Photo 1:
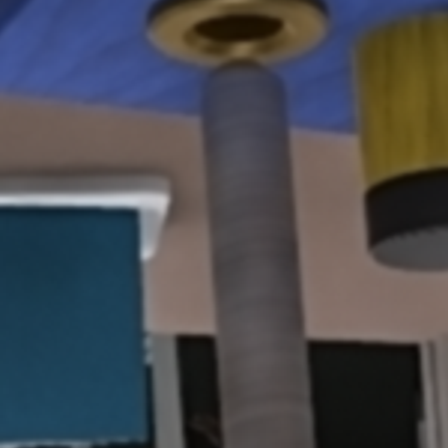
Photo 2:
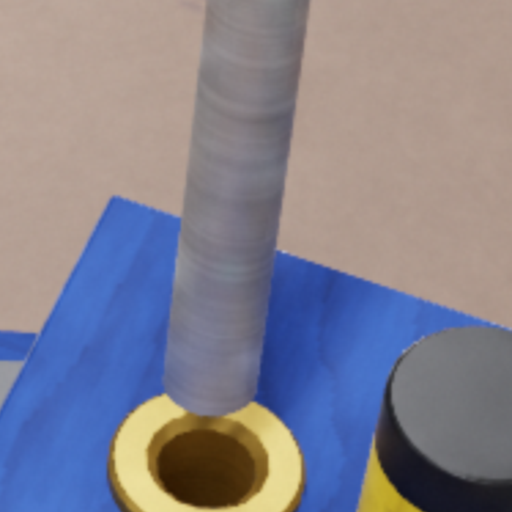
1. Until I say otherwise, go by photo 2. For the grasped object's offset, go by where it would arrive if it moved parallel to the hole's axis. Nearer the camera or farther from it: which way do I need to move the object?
Nearer the camera.
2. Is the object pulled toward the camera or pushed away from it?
pushed
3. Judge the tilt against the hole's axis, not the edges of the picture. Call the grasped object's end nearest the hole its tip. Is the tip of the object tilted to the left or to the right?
The tip is tilted to the right.
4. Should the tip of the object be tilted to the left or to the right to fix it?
The tip should be tilted to the left.
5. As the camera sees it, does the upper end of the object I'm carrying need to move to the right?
Yes
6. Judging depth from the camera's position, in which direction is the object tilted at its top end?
Away from the camera's position
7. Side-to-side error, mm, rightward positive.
-1 mm
